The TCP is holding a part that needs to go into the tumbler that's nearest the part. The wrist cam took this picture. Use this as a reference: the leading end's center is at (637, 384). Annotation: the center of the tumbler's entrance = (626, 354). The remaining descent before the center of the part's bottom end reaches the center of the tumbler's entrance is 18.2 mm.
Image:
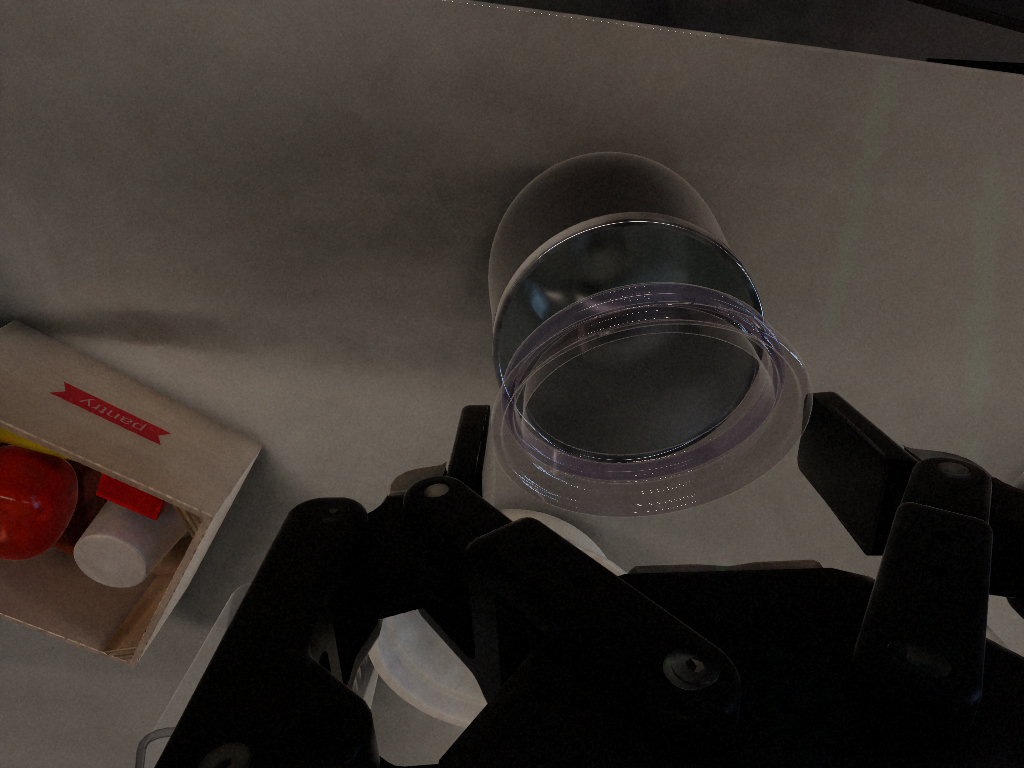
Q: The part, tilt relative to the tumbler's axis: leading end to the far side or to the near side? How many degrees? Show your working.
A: Leading end at (637, 384)
10 mm back along its center line: (643, 413)
If it were straight, that would be at (643, 403)
The difference has a component of 10.5 px to the far side
At about 3.35 px/mm, that's 10.5 / 3.35 = 3.1 mm
Its tail end leans asin(3.1 / 10) = 18° that way, so its leading end points to the near side
Answer: near side, 18°
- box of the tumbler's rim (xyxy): [498, 226, 758, 459]
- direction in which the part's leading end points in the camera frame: [-0.02, -0.73, 0.68]
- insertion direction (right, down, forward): [0.03, -0.48, 0.88]
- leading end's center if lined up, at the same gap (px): (635, 384)
